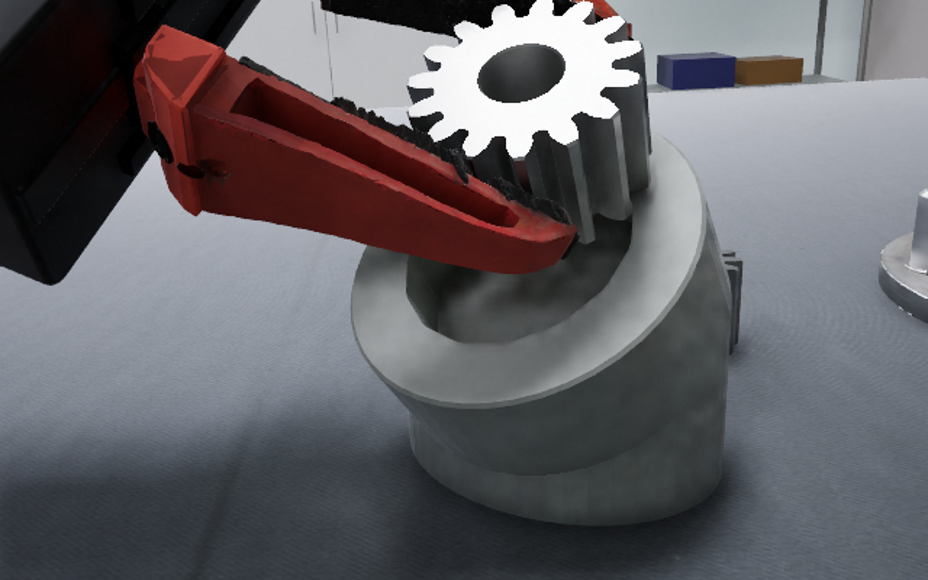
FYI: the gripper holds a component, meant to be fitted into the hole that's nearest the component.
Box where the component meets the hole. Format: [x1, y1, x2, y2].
[320, 0, 860, 540]
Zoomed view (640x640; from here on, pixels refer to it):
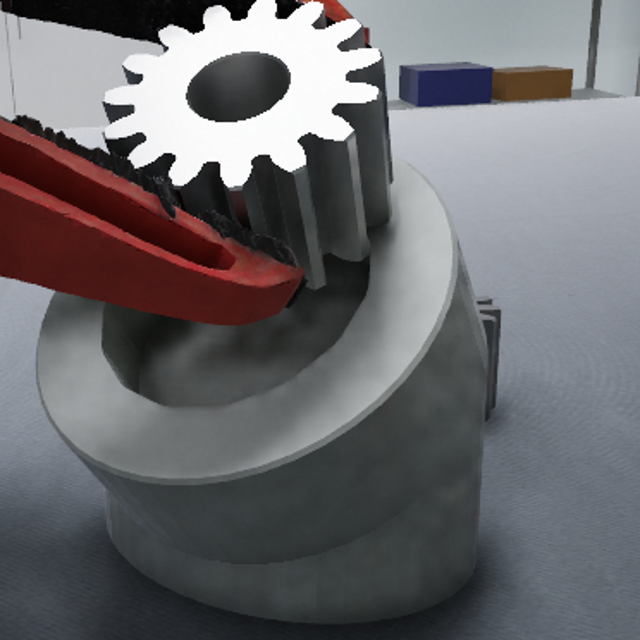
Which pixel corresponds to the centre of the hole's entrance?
(229, 288)
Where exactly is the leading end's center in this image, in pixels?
(264, 204)
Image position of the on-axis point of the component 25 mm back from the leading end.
(238, 87)
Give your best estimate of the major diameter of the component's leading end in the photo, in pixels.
254 px
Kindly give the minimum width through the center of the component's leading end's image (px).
180 px
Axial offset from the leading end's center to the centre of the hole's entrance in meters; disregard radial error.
0.006 m
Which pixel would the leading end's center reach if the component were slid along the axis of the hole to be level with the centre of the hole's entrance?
(275, 227)
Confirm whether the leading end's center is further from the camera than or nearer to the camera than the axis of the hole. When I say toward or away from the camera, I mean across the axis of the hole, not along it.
further
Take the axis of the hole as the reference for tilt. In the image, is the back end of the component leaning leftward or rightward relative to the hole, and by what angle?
Rightward, 9°
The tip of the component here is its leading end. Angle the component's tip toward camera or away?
toward
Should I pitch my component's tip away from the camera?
No.
